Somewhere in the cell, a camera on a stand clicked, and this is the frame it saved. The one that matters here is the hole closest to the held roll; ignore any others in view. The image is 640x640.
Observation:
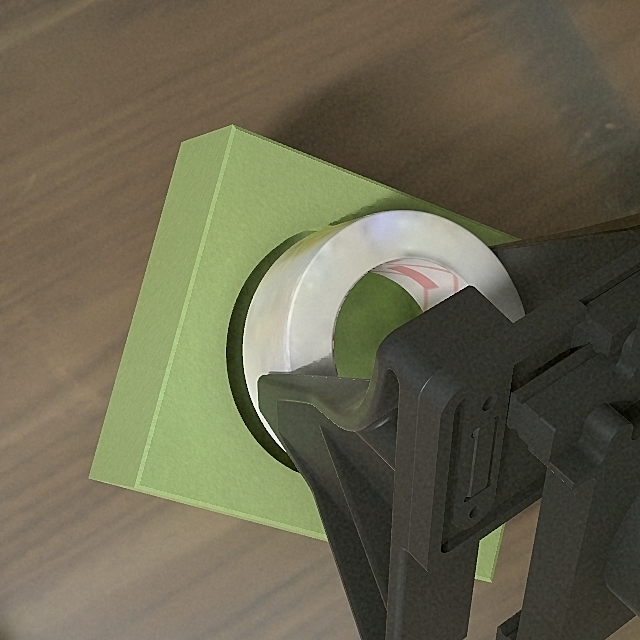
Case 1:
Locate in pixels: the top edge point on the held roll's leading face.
[357, 224]
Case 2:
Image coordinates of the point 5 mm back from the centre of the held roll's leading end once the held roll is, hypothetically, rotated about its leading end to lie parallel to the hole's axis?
[371, 352]
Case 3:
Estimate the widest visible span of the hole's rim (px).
256
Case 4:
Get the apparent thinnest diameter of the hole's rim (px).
223
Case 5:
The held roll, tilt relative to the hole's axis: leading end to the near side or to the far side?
far side
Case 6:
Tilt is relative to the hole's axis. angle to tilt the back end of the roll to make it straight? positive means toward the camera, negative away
-3°
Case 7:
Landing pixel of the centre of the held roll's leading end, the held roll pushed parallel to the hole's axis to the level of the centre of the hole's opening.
[343, 352]
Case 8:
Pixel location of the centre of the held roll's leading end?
[361, 352]
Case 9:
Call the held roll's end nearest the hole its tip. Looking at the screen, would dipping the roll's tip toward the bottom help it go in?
No
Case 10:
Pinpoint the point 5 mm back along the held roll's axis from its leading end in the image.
[370, 351]
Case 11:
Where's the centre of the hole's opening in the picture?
[342, 352]
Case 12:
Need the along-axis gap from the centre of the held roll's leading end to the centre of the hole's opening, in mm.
10
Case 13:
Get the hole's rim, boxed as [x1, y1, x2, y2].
[225, 225, 449, 481]
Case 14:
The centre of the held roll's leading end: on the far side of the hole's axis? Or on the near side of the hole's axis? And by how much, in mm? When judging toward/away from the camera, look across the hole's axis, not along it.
0 mm
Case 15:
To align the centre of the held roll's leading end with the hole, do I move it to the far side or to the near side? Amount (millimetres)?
0 mm
